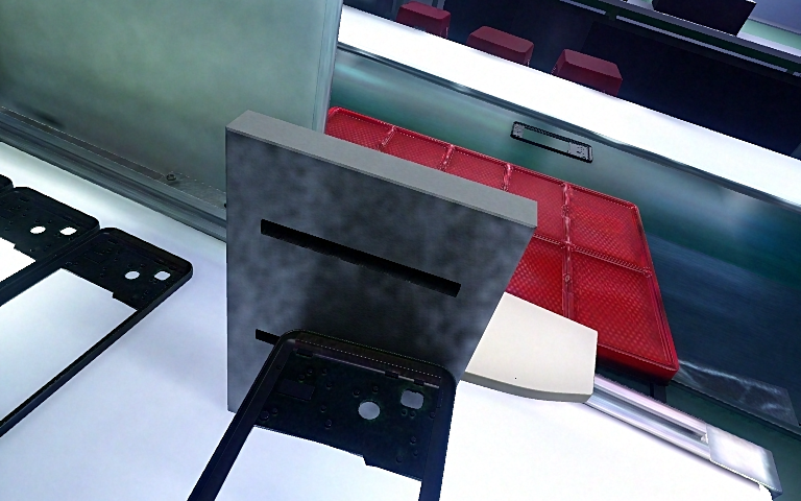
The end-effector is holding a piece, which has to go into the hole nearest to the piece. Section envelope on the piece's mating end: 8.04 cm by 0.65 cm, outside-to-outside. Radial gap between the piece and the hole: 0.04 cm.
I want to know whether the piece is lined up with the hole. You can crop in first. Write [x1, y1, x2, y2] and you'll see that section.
[160, 101, 560, 501]
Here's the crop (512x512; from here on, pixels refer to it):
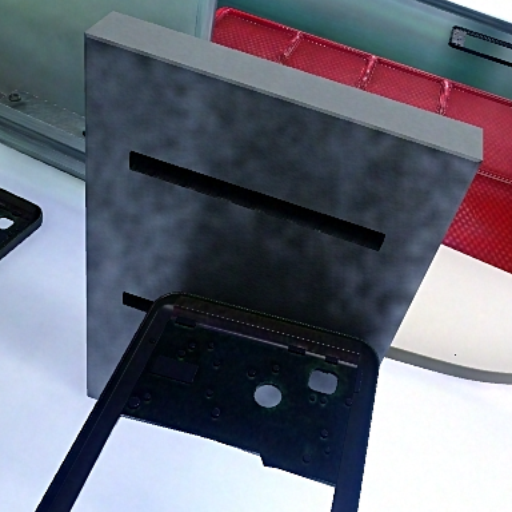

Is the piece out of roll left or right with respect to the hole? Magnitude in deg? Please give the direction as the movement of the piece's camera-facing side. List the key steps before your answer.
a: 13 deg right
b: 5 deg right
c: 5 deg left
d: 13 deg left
Across its leading end, its midline runs from (174, 294) to (368, 345)
Matched to the hole, that would run from (174, 288) to (365, 350)
So it's rolled about 5° left
So: c

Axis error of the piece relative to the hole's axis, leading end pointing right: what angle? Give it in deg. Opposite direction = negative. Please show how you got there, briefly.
Leading end at (269, 319)
50 mm back along its center line: (224, 449)
If it were straight, that would be at (222, 448)
The difference has a component of 2.2 px right
At about 3.47 px/mm, that's 2.2 / 3.47 = 0.6 mm
Its tail end leans asin(0.6 / 50) = 1° that way, so its leading end points left
So: -1

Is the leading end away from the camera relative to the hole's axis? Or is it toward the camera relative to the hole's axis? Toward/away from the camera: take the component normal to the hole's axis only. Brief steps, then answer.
Leading end at (269, 319), hole at (225, 332)
Gap along the axis ≈ 0.4 mm
Pushed straight in, it lands at (270, 318)
Its miss has a component of 29.5 px toward the camera
Scale that way ≈ 1.77 px/mm
Offset = 29.5 / 1.77 = 16.7 mm
So: toward

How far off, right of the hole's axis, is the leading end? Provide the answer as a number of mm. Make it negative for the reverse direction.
13.0

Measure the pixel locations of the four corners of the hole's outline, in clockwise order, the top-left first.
(123, 291), (333, 362), (328, 374), (122, 304)

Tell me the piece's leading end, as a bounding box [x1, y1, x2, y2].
[174, 288, 369, 351]

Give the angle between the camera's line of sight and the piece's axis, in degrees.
51 deg

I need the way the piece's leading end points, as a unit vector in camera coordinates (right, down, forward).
[0.21, -0.58, 0.78]

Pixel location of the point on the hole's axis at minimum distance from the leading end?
(225, 333)
